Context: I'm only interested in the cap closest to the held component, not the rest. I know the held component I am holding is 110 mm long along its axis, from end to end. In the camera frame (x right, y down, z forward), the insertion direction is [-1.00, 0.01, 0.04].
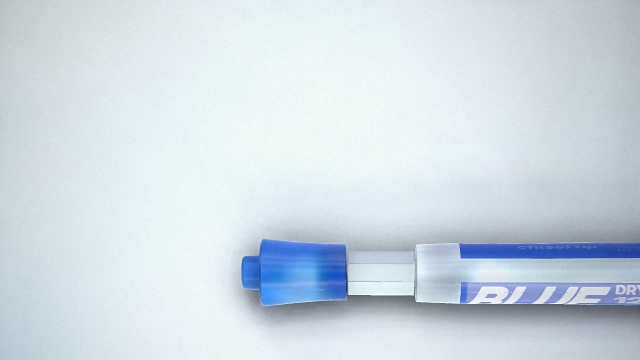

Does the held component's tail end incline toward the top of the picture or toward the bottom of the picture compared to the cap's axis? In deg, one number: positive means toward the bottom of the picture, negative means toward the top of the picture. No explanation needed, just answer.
0
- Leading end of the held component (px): [348, 273]
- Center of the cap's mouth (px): [346, 271]
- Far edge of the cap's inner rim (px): [346, 271]
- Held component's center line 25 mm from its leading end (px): [438, 273]
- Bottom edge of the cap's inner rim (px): [346, 297]
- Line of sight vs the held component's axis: 89 deg
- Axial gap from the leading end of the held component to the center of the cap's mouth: 1 mm
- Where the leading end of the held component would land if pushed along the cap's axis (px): [346, 273]
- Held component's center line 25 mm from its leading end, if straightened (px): [438, 272]
